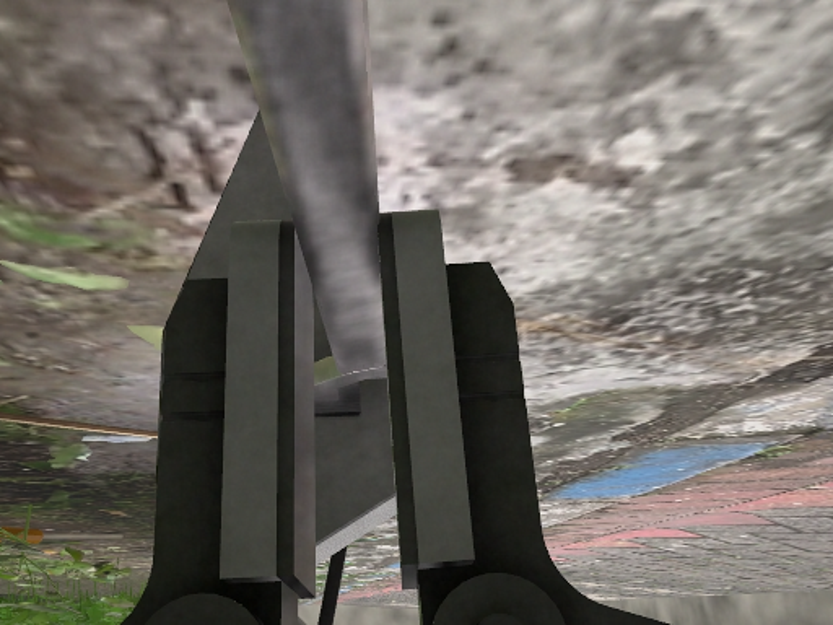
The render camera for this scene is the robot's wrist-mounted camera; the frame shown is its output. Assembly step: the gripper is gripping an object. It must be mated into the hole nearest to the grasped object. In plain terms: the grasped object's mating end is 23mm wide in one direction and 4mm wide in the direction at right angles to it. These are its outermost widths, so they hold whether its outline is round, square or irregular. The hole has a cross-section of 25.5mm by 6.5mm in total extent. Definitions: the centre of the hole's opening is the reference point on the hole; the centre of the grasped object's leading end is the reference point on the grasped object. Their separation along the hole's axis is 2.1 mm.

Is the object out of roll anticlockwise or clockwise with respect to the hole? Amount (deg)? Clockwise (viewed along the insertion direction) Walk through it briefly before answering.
Across its leading end, its midline runs from (327, 392) to (404, 377)
Matched to the hole, that would run from (327, 386) to (405, 383)
So it's rolled about 9° anticlockwise
Final answer: Anticlockwise, 9 degrees
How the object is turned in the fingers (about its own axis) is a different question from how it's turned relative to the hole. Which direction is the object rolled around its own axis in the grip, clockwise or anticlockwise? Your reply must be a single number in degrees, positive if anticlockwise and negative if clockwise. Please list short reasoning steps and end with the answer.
Across its leading end, its midline runs from (327, 392) to (404, 377)
Square in the fingers, that would run from (327, 387) to (405, 382)
So it's rolled about 8° anticlockwise
Final answer: 8
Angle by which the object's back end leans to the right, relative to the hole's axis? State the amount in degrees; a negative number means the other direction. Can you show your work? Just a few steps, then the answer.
Leading end at (366, 385)
50 mm back along its center line: (353, 313)
If it were straight, that would be at (358, 304)
The difference has a component of 5.0 px to the left
At about 7.22 px/mm, that's 5.0 / 7.22 = 0.7 mm
Its back end leans asin(0.7 / 50) = 1° that way, so its leading end points to the right
Final answer: -1
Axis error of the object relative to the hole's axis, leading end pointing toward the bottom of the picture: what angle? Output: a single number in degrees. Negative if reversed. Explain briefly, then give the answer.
Leading end at (366, 385)
50 mm back along its center line: (353, 313)
If it were straight, that would be at (358, 304)
The difference has a component of 9.5 px toward the bottom of the picture
At about 6.88 px/mm, that's 9.5 / 6.88 = 1.4 mm
Its back end leans asin(1.4 / 50) = 2° that way, so its leading end points toward the top of the picture
Final answer: -2
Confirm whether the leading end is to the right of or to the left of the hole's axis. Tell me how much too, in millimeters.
Right, 13.8 mm
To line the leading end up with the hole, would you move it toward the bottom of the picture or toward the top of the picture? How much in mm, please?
Down, 2.7 mm
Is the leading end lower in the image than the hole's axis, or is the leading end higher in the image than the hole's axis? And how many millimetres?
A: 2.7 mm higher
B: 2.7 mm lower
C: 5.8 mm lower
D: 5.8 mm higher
A
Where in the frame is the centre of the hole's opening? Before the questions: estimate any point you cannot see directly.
(293, 401)
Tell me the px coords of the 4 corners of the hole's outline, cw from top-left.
(226, 386), (360, 382), (360, 415), (225, 420)
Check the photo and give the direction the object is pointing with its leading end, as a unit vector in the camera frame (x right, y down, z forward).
[-0.02, 0.27, 0.96]
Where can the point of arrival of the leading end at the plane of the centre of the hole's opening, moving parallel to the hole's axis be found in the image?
(366, 387)
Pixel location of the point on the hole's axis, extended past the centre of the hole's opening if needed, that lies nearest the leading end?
(292, 398)
